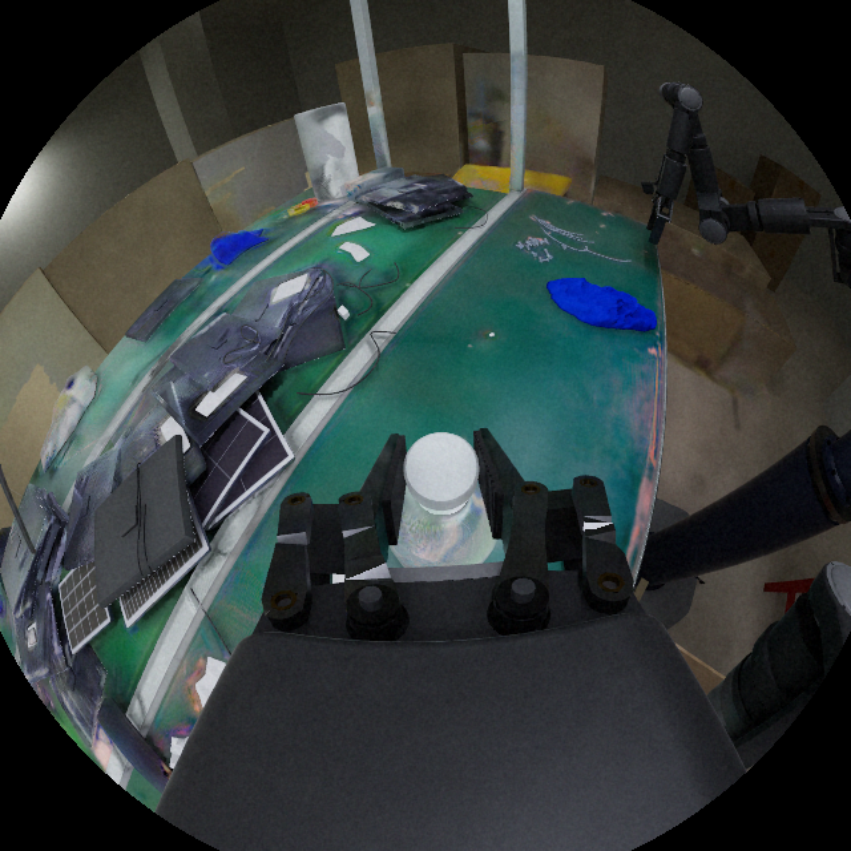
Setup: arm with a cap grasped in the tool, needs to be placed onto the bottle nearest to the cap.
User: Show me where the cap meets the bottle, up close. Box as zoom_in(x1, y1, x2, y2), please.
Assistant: zoom_in(350, 420, 490, 560)
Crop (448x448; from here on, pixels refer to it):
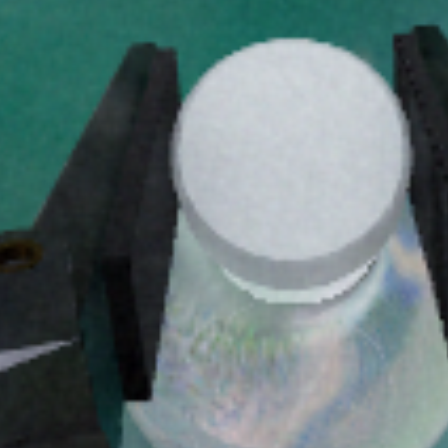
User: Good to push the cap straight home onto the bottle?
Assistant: Not yet. Swing the cap's upper end 7 deg away from the camera, pivoting on its bottom. Shift the cap 1.7 mm toward the camera. Then push it straight on.
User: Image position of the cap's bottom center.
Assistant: [292, 179]
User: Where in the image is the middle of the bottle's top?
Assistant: [295, 218]
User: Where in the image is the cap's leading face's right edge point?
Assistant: [404, 167]
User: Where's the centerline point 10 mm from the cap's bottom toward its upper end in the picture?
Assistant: [291, 161]
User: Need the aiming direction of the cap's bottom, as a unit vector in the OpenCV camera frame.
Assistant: [0.06, 0.40, 0.91]
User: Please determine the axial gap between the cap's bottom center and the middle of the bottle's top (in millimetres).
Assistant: 13.7
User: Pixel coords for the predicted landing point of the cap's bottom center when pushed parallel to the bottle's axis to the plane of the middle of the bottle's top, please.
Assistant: [295, 209]
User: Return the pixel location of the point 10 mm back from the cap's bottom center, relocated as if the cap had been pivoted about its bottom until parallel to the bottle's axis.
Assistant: [290, 154]
